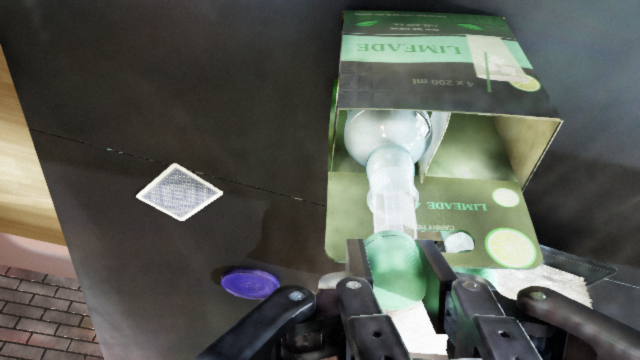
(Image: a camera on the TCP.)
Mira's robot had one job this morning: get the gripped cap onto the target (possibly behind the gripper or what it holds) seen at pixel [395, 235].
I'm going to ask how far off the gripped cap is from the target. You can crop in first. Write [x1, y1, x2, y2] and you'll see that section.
[320, 180, 470, 330]
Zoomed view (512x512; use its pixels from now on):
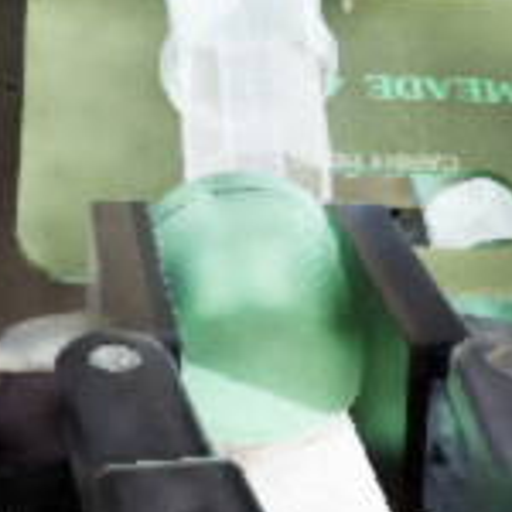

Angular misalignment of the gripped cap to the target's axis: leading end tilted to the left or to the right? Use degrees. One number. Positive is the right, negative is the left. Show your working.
Leading end at (232, 241)
20 mm back along its center line: (256, 363)
If it were straight, that would be at (242, 386)
The difference has a component of 16.6 px to the right
At about 8.57 px/mm, that's 16.6 / 8.57 = 1.9 mm
Its tail end leans asin(1.9 / 20) = 5° that way, so its leading end points to the left
=> -5

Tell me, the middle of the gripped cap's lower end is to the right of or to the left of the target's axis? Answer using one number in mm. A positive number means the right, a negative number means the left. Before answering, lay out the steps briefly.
Leading end at (232, 241), target at (258, 187)
Gap along the axis ≈ 8.1 mm
Pushed straight on, it lands at (228, 188)
Its miss has a component of 29.3 px to the left
Scale that way ≈ 7.57 px/mm
Offset = 29.3 / 7.57 = 3.9 mm
=> -3.9

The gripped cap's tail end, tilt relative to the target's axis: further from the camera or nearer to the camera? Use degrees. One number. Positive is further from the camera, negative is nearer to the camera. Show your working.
If it were straight, the gripped cap would be seen about 59° from end-on
It's seen about 46° from end-on
Its tail end leans 59 - 46 = 13° nearer to the camera, so its leading end points further from the camera
=> -13

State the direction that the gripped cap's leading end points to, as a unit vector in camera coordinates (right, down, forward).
[0.01, -0.56, 0.83]

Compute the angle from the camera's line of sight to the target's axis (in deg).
57
